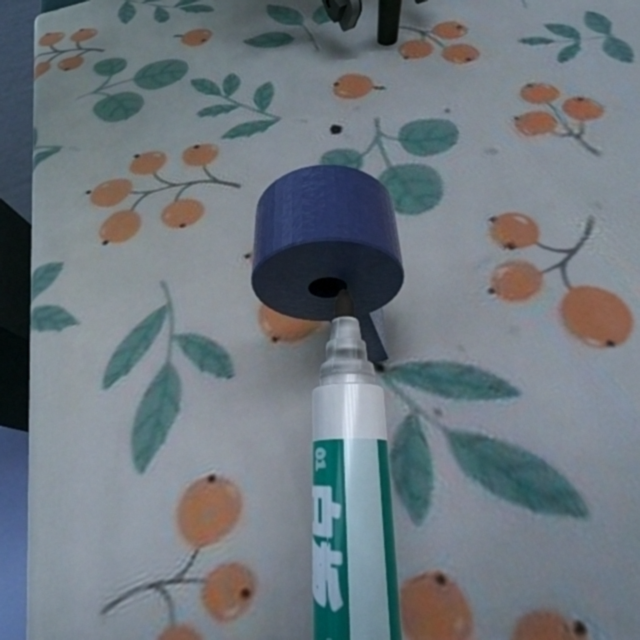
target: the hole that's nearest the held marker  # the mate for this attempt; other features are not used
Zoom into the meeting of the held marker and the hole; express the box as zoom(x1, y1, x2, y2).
zoom(270, 250, 440, 420)
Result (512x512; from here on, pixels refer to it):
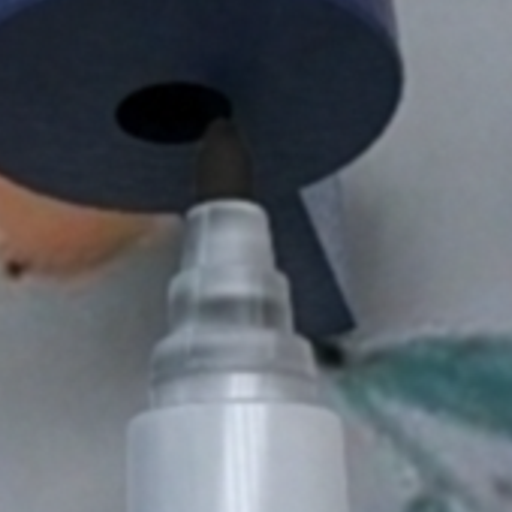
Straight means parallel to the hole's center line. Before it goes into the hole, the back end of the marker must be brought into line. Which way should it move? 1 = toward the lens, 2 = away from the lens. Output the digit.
1
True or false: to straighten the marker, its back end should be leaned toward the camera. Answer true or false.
true
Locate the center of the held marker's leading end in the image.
(222, 123)
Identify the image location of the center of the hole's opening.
(174, 114)
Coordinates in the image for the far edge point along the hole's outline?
(176, 144)
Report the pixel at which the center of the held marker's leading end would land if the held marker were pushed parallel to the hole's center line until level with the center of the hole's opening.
(221, 113)
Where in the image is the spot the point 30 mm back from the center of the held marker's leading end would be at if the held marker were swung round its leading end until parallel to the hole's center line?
(244, 474)
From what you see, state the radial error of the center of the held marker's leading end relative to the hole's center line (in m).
0.004 m
